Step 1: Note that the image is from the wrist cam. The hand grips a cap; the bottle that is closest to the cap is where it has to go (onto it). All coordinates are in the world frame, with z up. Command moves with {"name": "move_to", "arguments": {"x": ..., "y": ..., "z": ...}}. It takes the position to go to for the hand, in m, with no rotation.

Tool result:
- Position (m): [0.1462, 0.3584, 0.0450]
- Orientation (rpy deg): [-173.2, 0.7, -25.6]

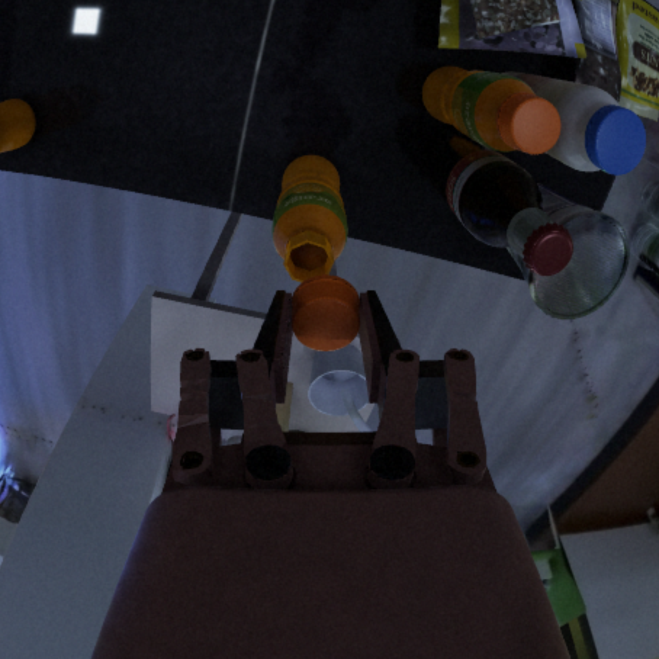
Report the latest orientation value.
[-173.2, 0.7, -25.6]
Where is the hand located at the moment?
[0.1462, 0.3584, 0.0450]
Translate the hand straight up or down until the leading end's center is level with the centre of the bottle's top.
{"name": "move_to", "arguments": {"x": 0.1462, "y": 0.3584, "z": 0.0103}}
